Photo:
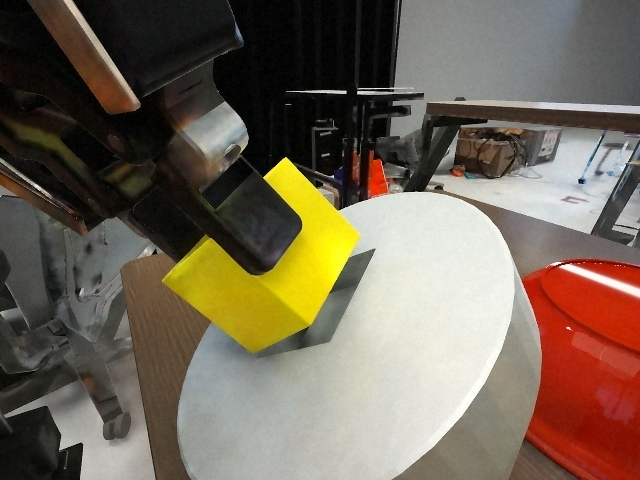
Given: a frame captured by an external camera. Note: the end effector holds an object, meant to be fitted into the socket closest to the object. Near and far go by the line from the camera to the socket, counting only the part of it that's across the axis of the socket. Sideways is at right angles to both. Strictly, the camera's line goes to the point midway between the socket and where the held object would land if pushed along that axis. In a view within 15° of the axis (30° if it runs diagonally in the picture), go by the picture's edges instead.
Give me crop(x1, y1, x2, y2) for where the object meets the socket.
crop(230, 160, 450, 380)
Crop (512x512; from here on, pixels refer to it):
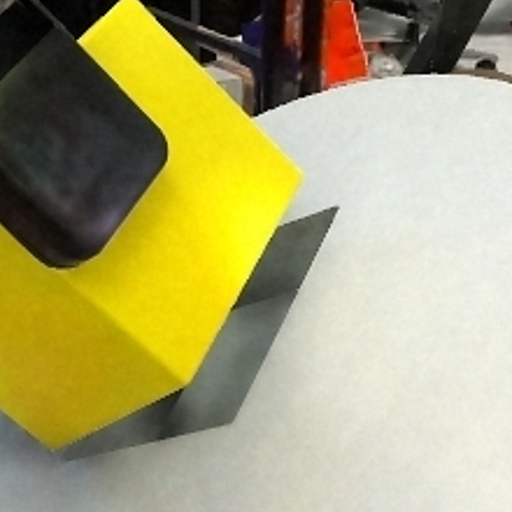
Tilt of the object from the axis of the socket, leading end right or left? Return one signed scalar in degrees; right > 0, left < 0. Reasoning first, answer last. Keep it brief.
Leading end at (183, 308)
10 mm back along its center line: (136, 264)
If it were straight, that would be at (145, 262)
The difference has a component of 7.9 px left
At about 7.04 px/mm, that's 7.9 / 7.04 = 1.1 mm
Its back end leans asin(1.1 / 10) = 6° that way, so its leading end points right
Answer: 6
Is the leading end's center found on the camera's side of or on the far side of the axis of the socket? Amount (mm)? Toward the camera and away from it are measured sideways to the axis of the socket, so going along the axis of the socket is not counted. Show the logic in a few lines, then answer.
Leading end at (183, 308), socket at (205, 328)
Gap along the axis ≈ 6.2 mm
Pushed straight in, it lands at (205, 335)
Its miss has a component of 5.8 px towards the camera
Scale that way ≈ 3.73 px/mm
Offset = 5.8 / 3.73 = 1.6 mm
Answer: Camera's side, 1.6 mm
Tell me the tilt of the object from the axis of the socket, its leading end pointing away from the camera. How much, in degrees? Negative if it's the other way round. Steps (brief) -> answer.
If it were straight, the object would be seen about 58° from end-on
It's seen about 68° from end-on
Its back end leans 68 - 58 = 10° away from the camera, so its leading end points towards the camera
Answer: -10
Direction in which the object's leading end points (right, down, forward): [0.67, 0.68, 0.29]
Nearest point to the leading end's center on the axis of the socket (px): (183, 301)
